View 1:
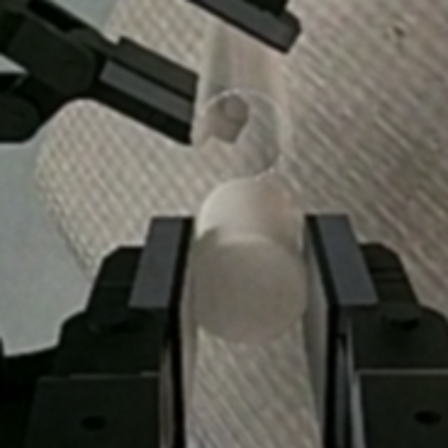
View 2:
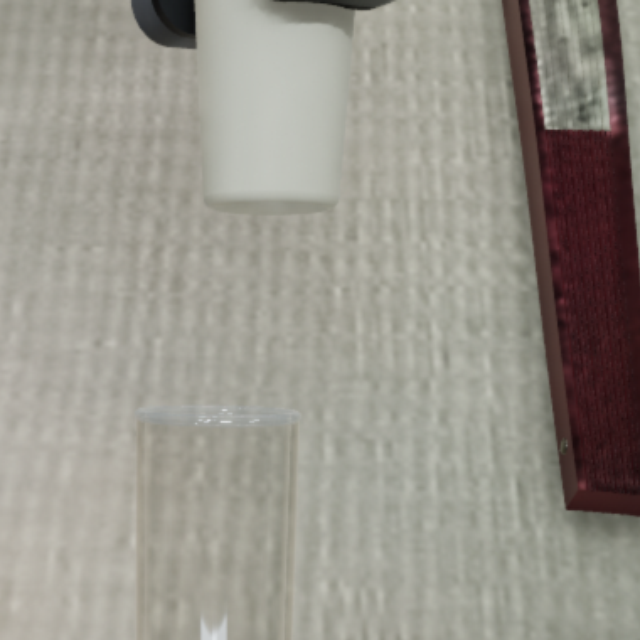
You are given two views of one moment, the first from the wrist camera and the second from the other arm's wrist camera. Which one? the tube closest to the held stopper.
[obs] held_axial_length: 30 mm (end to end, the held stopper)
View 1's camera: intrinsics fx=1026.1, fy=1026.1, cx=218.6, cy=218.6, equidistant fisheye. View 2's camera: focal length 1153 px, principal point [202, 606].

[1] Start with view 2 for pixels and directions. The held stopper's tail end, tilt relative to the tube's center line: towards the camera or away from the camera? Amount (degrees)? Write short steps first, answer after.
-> Leading end at [270, 209]
20 mm back along its center line: [274, 28]
If it were straight, that would be at [275, 28]
The difference has a component of 0.2 px away from the camera
At about 2.21 px/mm, that's 0.2 / 2.21 = 0.1 mm
Its tail end leans asin(0.1 / 20) = 0° that way
=> 0 deg

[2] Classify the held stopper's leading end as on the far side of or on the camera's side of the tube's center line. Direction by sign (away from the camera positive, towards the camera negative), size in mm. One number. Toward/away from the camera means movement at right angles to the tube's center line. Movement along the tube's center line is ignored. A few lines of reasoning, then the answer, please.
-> View 2: leading end at [270, 209], tube at [217, 410]
View 1: leading end at [245, 217], tube at [241, 137]
Let g be the gap along the axis, d the offset away from view 2's camera, and s the offset to the right in view 2
s ≈ 5.9 mm
In view 2 it looks 24.0 mm out along the axis: 1.0 g + 0.06 d = 24.0
In view 1 it looks 0.6 mm across the axis (right is positive): 0.85 d - 0.52 s = 0.6
Solving: g = 23.7 mm, d = 4.3 mm
=> 4.3

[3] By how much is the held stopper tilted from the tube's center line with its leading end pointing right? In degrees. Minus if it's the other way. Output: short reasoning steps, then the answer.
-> Leading end at [270, 209]
20 mm back along its center line: [274, 28]
If it were straight, that would be at [275, 28]
The difference has a component of 1.4 px left
At about 8.59 px/mm, that's 1.4 / 8.59 = 0.2 mm
Its tail end leans asin(0.2 / 20) = 1° that way, so its leading end points right
=> 1
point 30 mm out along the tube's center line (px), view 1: [242, 193]
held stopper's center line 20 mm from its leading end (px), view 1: [247, 265]
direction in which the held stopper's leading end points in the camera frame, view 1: [0.01, -0.39, 0.92]
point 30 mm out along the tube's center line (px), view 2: [222, 148]
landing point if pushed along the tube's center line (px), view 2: [265, 408]
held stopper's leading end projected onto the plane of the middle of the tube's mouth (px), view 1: [245, 171]

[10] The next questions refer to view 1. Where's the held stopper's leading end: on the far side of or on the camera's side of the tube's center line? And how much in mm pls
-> 7.2 mm to the far side

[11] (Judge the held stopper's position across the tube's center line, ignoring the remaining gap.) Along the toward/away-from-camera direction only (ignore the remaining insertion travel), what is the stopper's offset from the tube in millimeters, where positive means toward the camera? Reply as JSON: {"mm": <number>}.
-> {"mm": -7.2}
